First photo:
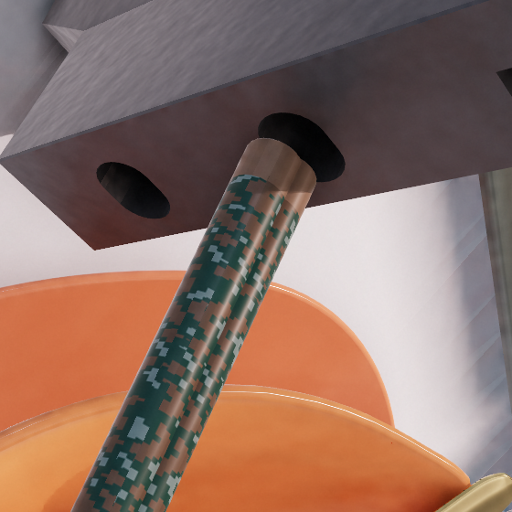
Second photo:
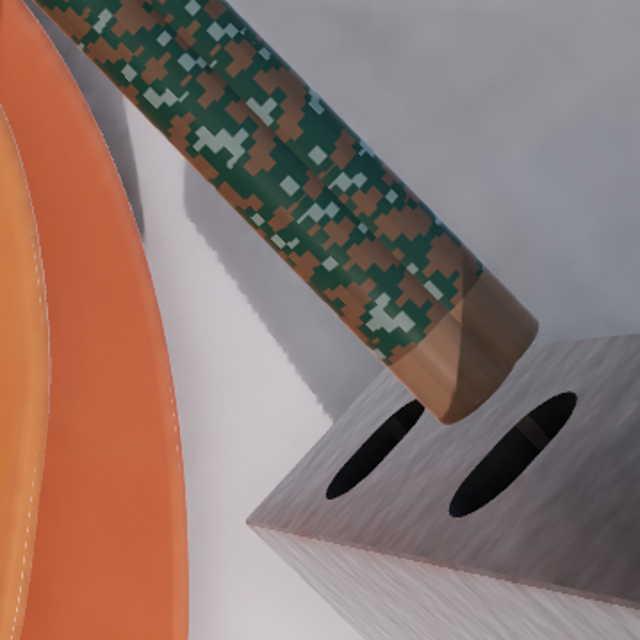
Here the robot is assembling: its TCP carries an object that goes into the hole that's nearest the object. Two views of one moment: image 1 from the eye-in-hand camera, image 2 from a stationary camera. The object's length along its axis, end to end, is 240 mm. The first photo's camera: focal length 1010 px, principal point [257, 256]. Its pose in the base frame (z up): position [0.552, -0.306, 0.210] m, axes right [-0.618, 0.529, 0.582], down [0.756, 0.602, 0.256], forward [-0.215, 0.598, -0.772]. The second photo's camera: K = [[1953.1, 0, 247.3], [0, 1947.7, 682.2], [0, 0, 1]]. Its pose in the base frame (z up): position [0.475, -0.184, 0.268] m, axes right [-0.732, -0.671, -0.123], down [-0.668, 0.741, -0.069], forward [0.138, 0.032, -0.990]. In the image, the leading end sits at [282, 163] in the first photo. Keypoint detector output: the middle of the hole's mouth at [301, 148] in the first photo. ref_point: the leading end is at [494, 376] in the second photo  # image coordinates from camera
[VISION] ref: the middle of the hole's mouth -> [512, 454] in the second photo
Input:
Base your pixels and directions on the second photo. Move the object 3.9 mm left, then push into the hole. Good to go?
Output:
Yes. It's already straight, so go ahead.
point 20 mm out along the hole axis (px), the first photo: [259, 239]
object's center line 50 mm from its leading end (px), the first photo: [156, 431]
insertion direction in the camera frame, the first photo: [0.36, -0.78, 0.52]
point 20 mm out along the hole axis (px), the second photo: [371, 308]
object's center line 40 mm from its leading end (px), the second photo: [196, 69]
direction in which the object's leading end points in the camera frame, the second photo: [0.71, 0.66, 0.25]
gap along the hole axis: 7.1 mm
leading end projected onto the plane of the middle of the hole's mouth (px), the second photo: [543, 428]
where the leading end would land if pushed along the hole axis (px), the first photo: [297, 132]
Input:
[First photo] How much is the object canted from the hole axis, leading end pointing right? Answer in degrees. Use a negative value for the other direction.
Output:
0
